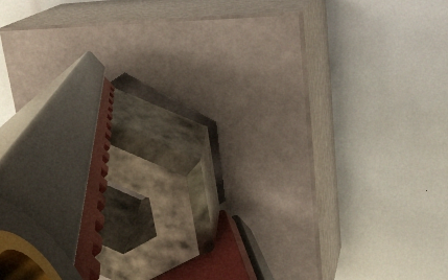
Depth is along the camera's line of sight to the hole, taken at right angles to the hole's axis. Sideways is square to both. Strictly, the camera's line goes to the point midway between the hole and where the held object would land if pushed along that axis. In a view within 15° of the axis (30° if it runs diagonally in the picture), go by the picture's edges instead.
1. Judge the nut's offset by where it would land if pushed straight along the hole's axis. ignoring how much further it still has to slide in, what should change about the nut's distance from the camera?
make it farther

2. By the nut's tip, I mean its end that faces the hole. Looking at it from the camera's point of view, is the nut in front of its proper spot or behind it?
front

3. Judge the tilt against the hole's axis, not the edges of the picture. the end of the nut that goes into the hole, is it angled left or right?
left

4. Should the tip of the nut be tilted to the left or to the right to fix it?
The tip should be tilted to the right.
